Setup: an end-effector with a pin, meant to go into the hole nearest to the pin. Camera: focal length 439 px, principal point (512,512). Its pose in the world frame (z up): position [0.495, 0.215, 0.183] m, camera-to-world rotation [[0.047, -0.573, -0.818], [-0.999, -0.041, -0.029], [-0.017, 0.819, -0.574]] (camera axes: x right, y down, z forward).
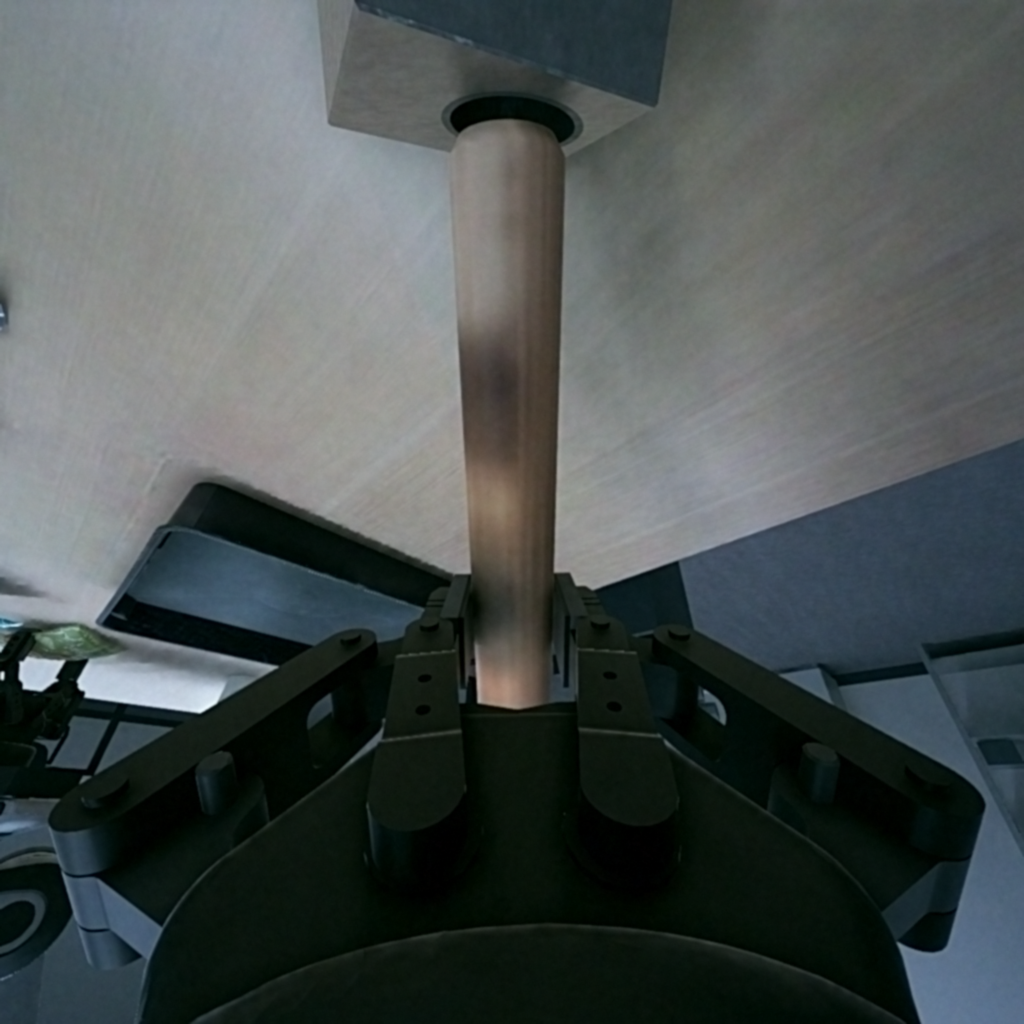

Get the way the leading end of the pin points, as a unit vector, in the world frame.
[0.84, 0.06, -0.53]
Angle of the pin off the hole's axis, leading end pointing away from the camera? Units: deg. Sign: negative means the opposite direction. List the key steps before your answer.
If it were straight, the pin would be seen about 73° from end-on
It's seen about 72° from end-on
Its back end leans 73 - 72 = 1° toward the camera, so its leading end points away from the camera
Final answer: 1
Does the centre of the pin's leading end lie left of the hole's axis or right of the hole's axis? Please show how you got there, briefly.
Leading end at (506,140), hole at (512,126)
Gap along the axis ≈ 3.6 mm
Pushed straight in, it lands at (507,120)
Its miss has a component of 5.4 px left
Scale that way ≈ 4.42 px/mm
Offset = 5.4 / 4.42 = 1.2 mm
Final answer: left
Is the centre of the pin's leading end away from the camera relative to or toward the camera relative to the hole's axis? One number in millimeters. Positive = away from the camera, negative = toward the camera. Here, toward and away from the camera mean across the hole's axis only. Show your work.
Leading end at (506,140), hole at (512,126)
Gap along the axis ≈ 3.6 mm
Pushed straight in, it lands at (507,120)
Its miss has a component of 5.3 px toward the camera
Scale that way ≈ 1.87 px/mm
Offset = 5.3 / 1.87 = 2.8 mm
Final answer: -2.8
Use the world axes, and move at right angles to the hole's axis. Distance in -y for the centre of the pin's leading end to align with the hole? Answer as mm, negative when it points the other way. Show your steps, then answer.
Move right ≈ 1.2 mm, along [-0.01, -1.00, -0.01]
Move away from the camera ≈ 2.8 mm, along [-0.53, 0.01, -0.85]
y: 1.2 × -1.0 + 2.8 × 0.01 = -1.2 mm
Final answer: 1.2
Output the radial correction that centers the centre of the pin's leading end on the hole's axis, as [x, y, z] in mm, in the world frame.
[-1.5, -1.2, -2.4]
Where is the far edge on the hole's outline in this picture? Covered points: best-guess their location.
(511,149)
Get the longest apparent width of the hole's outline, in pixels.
126 px
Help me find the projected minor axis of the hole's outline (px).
53 px
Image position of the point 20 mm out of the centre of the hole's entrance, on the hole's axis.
(508,228)
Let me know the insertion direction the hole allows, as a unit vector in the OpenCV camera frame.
[0.05, -0.92, -0.39]
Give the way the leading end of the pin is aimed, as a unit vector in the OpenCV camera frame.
[-0.01, -0.92, -0.39]
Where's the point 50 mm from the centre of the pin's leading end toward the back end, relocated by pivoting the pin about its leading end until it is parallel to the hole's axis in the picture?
(497,371)
